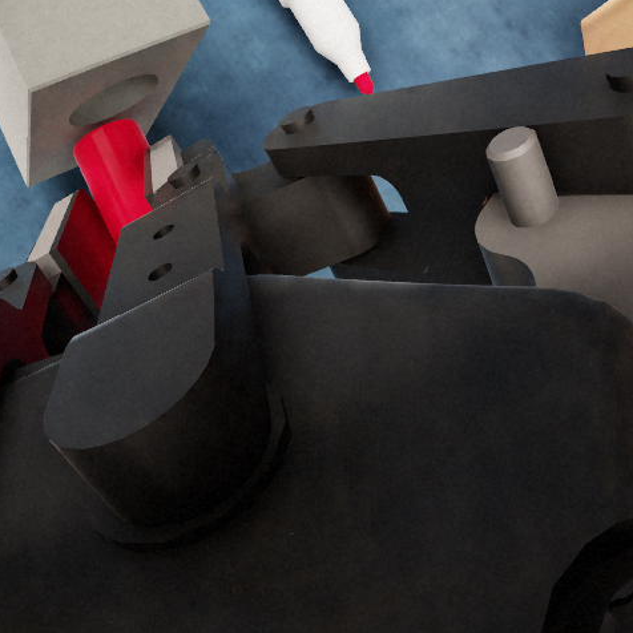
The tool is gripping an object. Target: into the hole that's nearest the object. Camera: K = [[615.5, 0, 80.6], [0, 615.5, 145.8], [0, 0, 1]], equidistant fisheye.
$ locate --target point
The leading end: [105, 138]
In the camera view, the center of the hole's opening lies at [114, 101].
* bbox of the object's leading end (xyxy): [72, 118, 137, 157]
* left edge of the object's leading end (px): [73, 154]
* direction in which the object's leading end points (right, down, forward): [-0.40, -0.84, 0.36]
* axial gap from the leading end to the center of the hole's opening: 3 mm
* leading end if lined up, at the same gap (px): [120, 113]
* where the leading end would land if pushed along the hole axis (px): [99, 127]
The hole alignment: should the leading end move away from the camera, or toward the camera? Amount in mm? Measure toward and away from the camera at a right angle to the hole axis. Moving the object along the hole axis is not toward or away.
toward, 14 mm
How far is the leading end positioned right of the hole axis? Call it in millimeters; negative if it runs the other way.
-6
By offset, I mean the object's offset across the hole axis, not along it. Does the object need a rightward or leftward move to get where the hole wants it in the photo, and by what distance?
Rightward, 6 mm
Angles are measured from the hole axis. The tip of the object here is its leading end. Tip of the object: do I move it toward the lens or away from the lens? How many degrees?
Toward the lens, 7.1°
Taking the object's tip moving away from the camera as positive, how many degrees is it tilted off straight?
7.1°
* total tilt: 7.1°
